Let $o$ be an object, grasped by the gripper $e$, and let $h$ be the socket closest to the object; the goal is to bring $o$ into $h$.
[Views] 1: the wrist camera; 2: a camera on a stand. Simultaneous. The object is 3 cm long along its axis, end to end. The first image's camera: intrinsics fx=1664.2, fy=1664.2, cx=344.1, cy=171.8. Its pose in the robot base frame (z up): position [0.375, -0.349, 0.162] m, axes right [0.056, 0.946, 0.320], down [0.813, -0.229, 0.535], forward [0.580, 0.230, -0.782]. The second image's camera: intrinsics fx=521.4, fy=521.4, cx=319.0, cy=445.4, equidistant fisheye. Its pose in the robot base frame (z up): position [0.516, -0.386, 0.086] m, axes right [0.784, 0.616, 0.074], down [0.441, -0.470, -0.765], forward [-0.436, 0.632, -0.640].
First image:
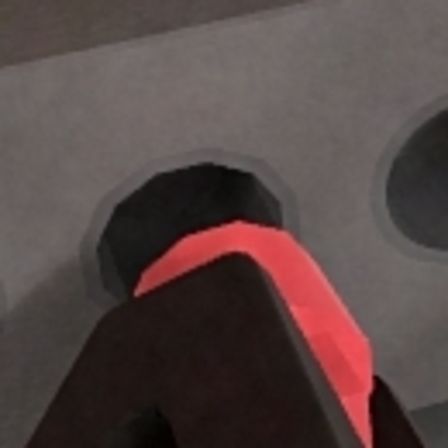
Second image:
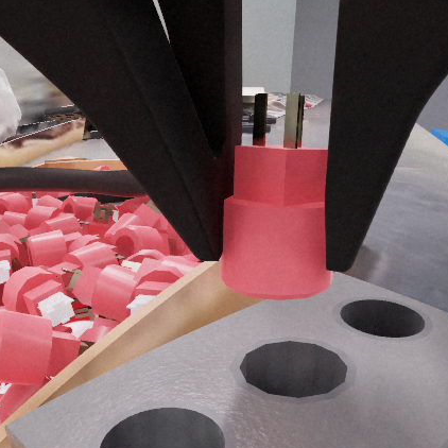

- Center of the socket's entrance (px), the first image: (192, 245)
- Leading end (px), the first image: (220, 304)
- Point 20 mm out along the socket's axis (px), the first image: (251, 380)
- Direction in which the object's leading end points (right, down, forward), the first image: [-0.38, -0.48, 0.79]
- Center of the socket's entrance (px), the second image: (293, 366)
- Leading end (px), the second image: (276, 283)
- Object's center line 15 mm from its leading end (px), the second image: (280, 189)
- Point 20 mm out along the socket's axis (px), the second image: (300, 253)
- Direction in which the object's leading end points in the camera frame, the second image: [-0.07, 0.82, 0.57]
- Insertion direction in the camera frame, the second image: [-0.07, 0.76, 0.64]
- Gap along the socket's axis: 14.1 mm
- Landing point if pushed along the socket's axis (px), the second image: (273, 360)
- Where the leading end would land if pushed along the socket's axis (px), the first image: (180, 213)
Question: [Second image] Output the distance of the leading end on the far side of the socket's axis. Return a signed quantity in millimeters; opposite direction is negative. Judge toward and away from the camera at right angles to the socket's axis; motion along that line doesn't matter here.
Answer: 2.0
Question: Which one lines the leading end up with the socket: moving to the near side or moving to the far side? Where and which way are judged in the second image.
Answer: Near side
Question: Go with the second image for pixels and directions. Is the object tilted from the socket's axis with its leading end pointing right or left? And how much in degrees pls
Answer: 0 degrees
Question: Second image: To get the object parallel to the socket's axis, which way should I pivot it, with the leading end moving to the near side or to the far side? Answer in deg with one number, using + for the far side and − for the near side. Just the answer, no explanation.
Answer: 5
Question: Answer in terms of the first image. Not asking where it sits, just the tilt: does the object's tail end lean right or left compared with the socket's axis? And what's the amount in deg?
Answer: 4 degrees right
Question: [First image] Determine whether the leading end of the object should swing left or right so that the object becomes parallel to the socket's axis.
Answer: Right
